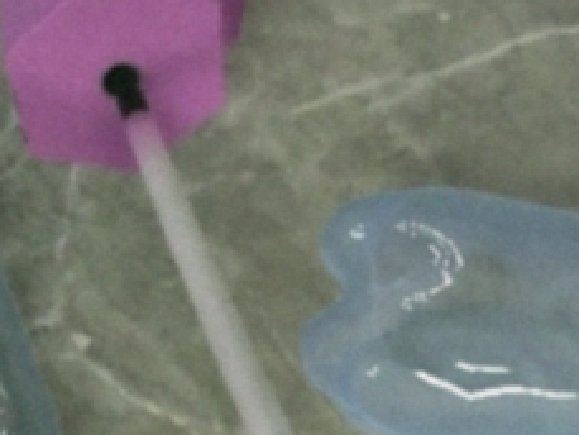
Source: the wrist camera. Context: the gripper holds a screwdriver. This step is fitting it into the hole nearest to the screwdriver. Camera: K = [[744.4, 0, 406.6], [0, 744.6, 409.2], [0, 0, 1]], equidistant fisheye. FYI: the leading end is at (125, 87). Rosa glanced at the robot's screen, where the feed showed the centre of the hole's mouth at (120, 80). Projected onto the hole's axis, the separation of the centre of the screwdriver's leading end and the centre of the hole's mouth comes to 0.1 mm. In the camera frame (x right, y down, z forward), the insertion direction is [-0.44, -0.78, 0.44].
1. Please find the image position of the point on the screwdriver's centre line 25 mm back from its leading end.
(155, 164)

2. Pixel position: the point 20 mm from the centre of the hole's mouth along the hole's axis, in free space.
(140, 133)

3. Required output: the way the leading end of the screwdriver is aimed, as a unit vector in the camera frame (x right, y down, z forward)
[-0.45, -0.82, 0.35]

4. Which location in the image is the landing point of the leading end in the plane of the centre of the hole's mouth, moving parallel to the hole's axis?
(125, 87)

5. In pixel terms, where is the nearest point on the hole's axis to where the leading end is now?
(121, 80)

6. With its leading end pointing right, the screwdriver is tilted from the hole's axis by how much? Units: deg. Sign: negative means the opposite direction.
0

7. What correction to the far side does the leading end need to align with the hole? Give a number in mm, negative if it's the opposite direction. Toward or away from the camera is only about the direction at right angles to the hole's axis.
-2.0

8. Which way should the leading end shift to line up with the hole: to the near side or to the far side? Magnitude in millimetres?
2.0 mm to the near side

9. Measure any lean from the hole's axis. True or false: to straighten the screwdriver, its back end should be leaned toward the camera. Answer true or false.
true

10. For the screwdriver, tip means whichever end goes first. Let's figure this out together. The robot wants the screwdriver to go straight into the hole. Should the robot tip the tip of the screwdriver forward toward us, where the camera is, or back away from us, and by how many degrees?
Back away from us, 5 degrees.

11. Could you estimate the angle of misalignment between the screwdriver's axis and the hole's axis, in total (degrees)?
5
